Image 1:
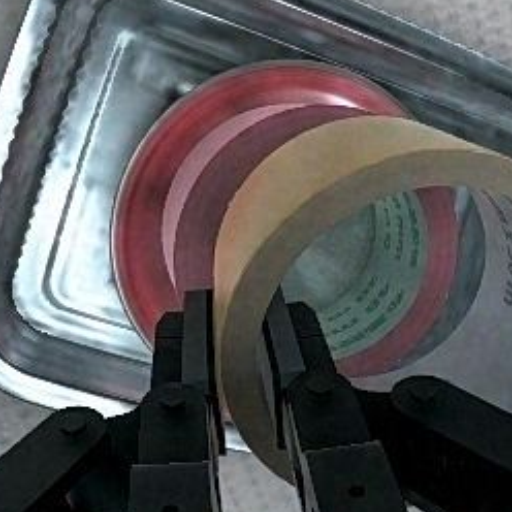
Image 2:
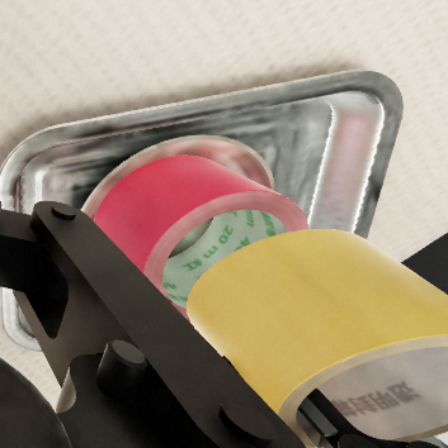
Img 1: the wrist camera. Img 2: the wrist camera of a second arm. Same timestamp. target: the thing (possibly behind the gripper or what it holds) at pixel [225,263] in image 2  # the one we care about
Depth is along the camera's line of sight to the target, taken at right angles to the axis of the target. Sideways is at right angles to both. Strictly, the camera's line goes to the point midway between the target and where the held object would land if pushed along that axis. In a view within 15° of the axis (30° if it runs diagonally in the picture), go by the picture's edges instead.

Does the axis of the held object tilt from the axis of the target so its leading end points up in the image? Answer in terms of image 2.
yes
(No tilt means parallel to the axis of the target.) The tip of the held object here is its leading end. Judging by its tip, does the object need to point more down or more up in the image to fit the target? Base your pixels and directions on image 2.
down
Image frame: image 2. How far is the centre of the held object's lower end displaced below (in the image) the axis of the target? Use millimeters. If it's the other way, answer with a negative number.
-4.5
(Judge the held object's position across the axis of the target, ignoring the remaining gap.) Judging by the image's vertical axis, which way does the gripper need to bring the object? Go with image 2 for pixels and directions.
Down
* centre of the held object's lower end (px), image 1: [368, 267]
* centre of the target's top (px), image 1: [327, 256]
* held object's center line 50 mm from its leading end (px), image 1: [422, 340]
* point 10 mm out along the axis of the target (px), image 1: [337, 263]
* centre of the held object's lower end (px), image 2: [277, 289]
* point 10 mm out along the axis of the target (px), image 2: [242, 274]
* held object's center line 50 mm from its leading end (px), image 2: [380, 383]
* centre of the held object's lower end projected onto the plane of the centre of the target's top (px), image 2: [231, 258]
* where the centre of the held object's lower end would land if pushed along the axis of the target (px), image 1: [338, 249]
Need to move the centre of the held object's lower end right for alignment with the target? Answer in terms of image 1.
no
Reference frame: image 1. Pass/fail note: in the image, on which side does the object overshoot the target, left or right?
Right
